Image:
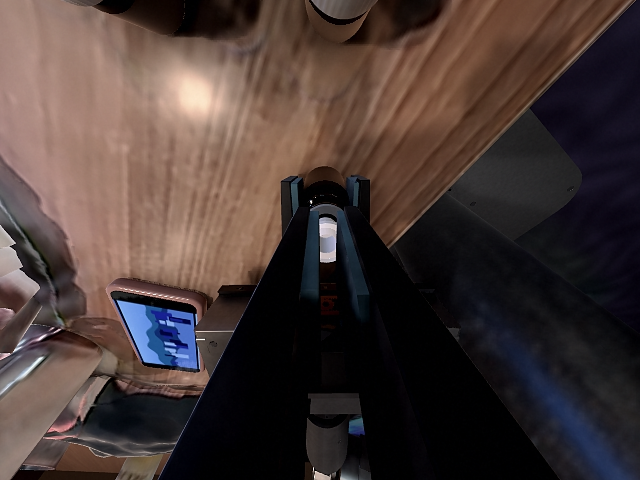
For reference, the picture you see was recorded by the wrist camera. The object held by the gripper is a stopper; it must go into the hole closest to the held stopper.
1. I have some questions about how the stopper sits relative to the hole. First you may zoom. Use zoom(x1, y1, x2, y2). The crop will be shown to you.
zoom(260, 190, 360, 290)
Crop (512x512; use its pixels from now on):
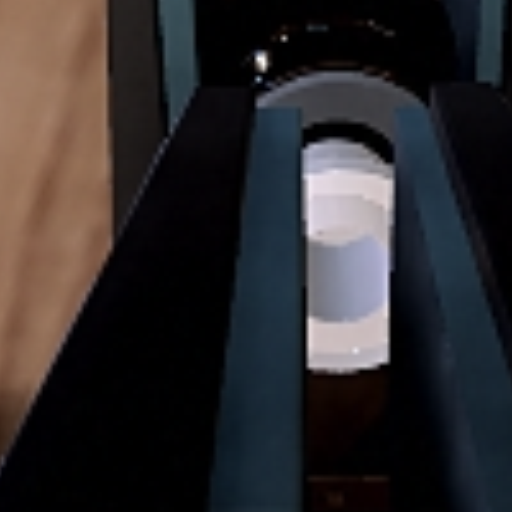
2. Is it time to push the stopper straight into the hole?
No. Swing the stopper's tail end 4 deg further from the camera, pivoting on its leading end. Then guide it straight in.
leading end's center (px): (334, 195)
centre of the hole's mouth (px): (337, 181)
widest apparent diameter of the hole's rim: 132 px
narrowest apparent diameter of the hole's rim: 112 px
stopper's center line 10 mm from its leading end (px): (338, 260)
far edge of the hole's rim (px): (339, 235)
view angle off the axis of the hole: 32 deg
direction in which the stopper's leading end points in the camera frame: [-0.01, -0.52, 0.85]
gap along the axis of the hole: 2.3 mm
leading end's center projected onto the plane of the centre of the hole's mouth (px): (333, 180)
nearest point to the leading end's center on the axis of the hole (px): (338, 196)
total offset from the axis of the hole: 0.3 mm
